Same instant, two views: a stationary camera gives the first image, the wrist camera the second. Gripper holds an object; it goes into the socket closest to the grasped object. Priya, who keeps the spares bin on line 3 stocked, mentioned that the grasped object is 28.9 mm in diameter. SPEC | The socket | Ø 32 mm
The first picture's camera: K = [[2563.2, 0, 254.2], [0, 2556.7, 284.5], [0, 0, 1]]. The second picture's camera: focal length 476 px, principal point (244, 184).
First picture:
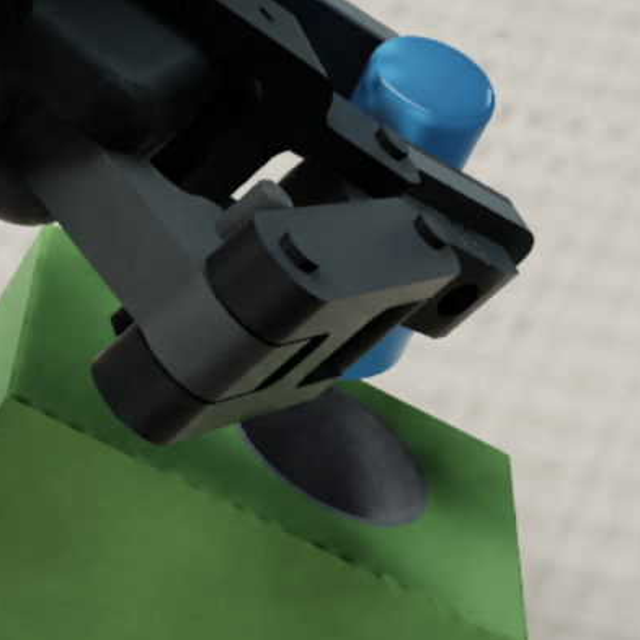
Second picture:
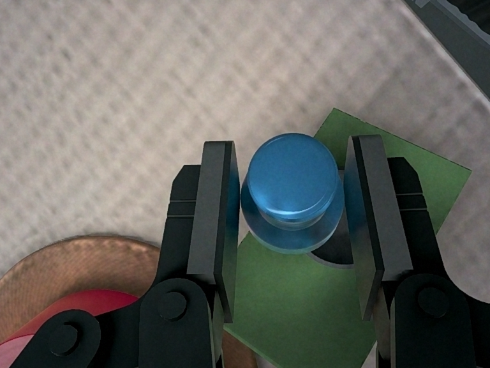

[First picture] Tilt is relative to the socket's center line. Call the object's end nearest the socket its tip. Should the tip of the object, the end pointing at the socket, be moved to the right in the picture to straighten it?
No
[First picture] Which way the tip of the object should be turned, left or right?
It should be turned to the left.
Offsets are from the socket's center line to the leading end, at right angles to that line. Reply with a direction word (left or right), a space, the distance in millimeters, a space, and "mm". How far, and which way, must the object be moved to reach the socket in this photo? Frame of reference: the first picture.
right 12.7 mm
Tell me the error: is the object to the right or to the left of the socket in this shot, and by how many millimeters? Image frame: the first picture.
To the left, 12.7 millimeters
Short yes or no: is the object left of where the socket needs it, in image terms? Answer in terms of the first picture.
Yes
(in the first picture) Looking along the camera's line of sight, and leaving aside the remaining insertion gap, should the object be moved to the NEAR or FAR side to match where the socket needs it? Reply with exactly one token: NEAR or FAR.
NEAR
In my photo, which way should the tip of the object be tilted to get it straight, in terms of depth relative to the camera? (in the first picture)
Toward the camera
